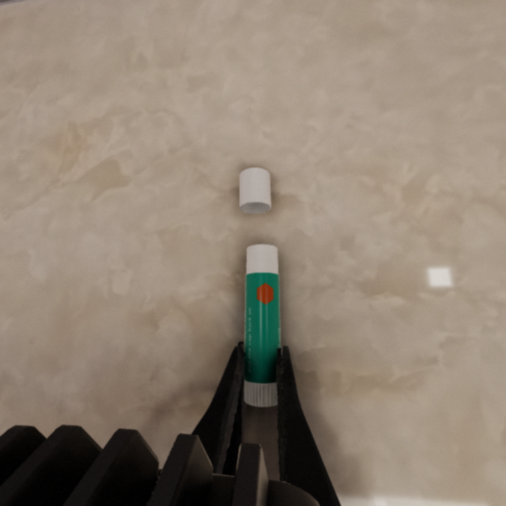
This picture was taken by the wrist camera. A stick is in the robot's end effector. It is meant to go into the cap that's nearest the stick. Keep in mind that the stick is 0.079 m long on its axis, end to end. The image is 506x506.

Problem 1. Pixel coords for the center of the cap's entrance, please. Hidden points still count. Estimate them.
(255, 208)

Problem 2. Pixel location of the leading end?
(262, 248)

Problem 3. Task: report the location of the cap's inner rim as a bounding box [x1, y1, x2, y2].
[240, 202, 269, 213]

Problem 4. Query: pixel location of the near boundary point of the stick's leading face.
(262, 243)

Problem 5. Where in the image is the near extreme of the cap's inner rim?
(254, 202)

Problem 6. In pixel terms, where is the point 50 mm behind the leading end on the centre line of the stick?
(262, 339)

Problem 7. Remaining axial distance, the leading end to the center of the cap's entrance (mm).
26 mm

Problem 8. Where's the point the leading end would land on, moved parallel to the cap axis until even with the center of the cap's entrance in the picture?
(261, 206)

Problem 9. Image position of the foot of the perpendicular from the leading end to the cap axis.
(255, 249)

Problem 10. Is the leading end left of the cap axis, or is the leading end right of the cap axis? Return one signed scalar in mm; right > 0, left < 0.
4

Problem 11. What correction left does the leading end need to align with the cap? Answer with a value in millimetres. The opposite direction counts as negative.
4

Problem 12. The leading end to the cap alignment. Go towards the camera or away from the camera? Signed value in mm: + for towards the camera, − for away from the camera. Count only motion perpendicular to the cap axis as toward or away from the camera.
-2

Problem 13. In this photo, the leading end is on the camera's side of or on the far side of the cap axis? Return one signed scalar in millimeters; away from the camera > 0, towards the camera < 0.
-2

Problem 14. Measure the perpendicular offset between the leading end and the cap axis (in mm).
4 mm
